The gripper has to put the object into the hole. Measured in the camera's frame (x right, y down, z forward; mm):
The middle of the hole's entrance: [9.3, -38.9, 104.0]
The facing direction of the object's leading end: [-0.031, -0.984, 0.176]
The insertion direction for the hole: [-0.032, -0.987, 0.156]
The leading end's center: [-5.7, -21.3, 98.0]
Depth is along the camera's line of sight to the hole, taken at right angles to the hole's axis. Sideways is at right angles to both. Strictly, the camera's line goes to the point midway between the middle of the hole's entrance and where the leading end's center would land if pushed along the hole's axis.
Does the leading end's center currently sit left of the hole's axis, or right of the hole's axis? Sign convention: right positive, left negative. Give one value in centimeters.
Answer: -1.55
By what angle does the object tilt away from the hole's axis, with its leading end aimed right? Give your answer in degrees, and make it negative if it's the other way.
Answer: 0
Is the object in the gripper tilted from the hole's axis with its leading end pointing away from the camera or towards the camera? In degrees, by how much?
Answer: Away, 1 deg
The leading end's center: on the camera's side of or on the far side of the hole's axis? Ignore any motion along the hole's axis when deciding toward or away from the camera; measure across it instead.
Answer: Camera's side
